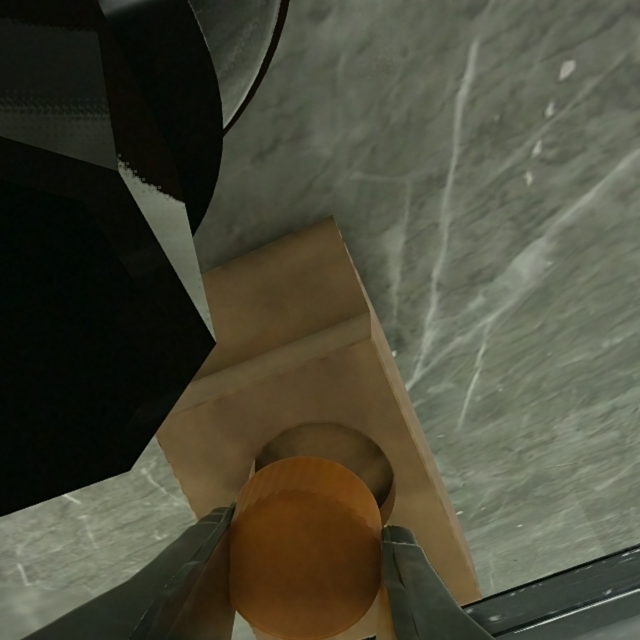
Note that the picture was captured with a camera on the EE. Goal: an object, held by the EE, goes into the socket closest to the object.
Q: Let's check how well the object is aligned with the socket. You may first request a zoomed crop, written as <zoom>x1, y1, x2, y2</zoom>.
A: <zoom>190, 320, 480, 610</zoom>
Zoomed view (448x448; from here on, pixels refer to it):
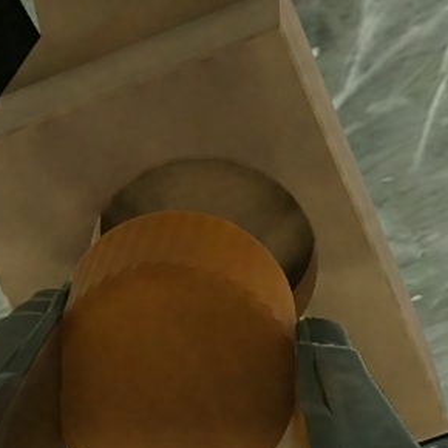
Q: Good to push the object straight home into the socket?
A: No. Tilt the object's rear end 3.5° to the far side, pivoting on its leading end. Shift the object 2 mm right and 3 mm to the near side. Then slide it straight in.
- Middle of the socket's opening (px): (203, 262)
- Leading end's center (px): (178, 321)
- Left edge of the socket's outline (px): (90, 248)
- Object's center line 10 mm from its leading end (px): (173, 361)
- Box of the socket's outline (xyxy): [91, 155, 317, 364]
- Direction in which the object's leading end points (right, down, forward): [0.04, -0.18, 0.98]
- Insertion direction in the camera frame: [0.05, -0.24, 0.97]
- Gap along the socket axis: 10 mm
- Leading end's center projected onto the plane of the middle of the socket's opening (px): (184, 281)
